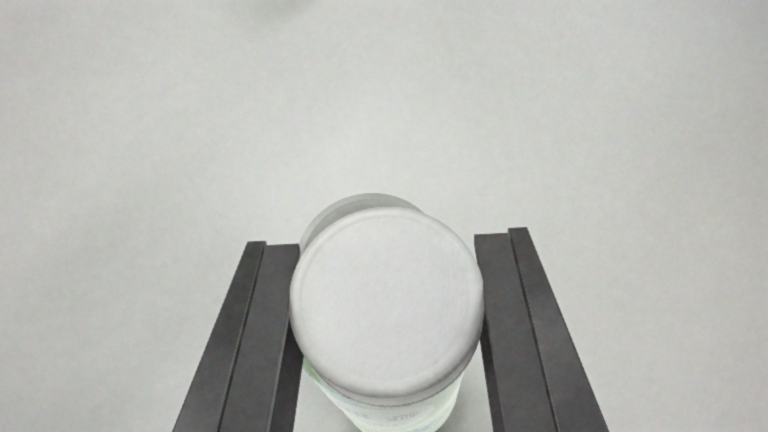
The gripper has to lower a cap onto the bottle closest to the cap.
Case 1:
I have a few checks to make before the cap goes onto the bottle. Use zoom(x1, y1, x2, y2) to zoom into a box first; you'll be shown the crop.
zoom(190, 72, 550, 432)
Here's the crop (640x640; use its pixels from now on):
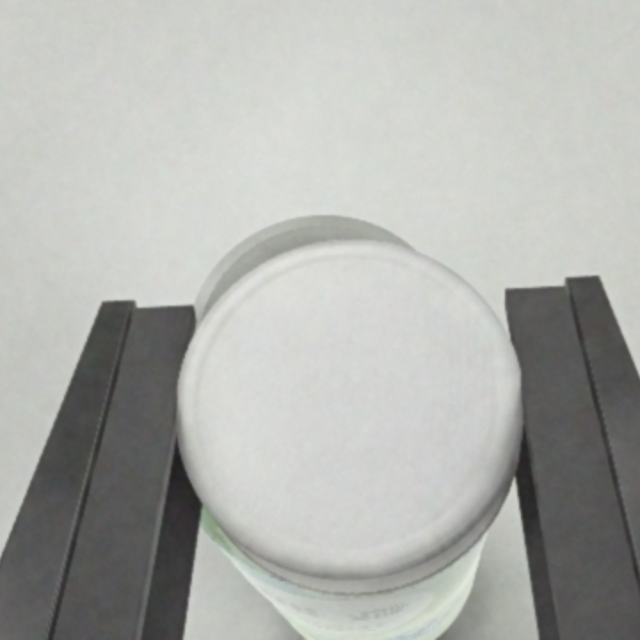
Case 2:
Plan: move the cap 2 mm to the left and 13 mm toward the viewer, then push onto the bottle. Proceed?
No. That move goes the wrong way. Move the cap 2 mm to the left and 13 mm away from the viewer. Then slide it straight on.
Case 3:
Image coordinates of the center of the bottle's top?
[319, 336]
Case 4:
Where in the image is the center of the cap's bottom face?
[354, 425]
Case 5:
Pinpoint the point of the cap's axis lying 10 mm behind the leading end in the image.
[349, 403]
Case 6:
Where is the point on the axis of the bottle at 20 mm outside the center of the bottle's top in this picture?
[305, 277]
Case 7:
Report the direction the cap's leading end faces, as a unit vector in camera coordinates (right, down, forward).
[0.07, 0.39, 0.92]
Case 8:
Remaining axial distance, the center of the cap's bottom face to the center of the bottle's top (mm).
2 mm
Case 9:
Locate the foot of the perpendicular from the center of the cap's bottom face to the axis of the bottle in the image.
[318, 331]
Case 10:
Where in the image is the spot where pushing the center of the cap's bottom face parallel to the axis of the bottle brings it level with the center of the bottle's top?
[355, 428]
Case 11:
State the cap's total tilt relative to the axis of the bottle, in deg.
1
